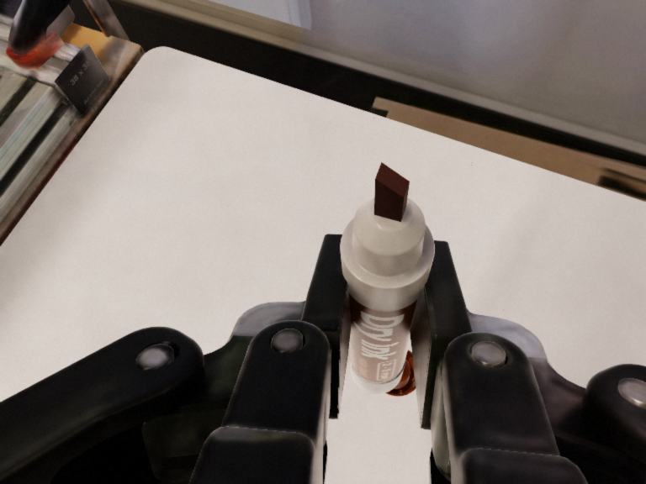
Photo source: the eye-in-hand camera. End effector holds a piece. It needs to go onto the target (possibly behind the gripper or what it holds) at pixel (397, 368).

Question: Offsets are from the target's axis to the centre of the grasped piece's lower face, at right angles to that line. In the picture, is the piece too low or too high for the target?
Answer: It's too low in the picture.

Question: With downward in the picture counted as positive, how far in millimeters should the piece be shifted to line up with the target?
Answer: -0.9 mm

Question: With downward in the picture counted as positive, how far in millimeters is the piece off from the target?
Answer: +0.9 mm

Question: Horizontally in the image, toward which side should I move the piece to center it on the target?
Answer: The right.

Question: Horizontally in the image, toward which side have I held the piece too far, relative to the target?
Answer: The left.

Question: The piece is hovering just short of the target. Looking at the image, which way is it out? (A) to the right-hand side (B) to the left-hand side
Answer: B

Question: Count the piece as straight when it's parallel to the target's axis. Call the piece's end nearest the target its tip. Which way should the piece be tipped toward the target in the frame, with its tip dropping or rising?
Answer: rising

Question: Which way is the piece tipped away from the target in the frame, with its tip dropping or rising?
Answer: dropping
